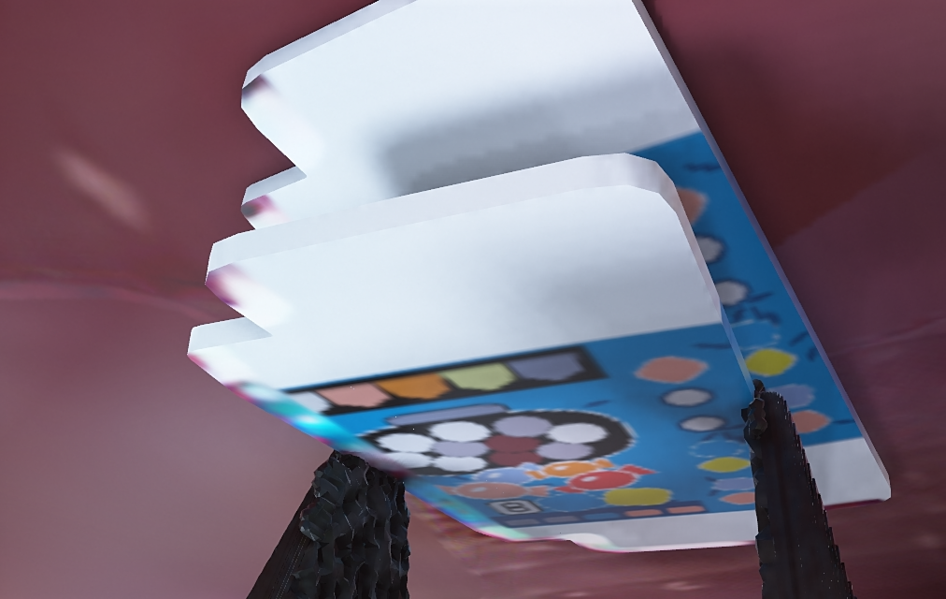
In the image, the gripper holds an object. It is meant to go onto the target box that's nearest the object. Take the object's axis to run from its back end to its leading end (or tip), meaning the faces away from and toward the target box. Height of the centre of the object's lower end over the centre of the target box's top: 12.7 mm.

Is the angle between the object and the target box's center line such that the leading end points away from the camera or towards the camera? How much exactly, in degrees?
9 degrees towards

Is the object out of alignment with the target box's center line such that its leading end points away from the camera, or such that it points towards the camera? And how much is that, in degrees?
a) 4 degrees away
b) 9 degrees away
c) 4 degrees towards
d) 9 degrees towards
d
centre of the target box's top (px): x=602, y=357

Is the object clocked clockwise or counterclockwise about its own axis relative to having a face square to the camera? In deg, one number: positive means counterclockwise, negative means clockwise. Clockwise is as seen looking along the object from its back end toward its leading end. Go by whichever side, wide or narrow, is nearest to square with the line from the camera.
17

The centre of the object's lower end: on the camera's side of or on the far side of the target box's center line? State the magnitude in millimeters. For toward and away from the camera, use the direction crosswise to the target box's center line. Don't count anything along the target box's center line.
2.6 mm to the far side

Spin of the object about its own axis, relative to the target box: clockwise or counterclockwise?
clockwise

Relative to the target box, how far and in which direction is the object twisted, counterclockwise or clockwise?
It's twisted 9° clockwise.
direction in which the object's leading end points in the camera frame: [0.02, -0.90, 0.44]
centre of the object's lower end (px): x=559, y=438

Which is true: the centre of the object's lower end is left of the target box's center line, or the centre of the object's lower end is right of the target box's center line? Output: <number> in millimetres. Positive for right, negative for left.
-6.1
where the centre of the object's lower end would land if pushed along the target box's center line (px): x=562, y=365

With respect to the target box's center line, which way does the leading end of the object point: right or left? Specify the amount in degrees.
3 degrees left

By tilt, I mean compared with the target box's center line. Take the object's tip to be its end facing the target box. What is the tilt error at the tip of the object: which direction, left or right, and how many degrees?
Left, 3°
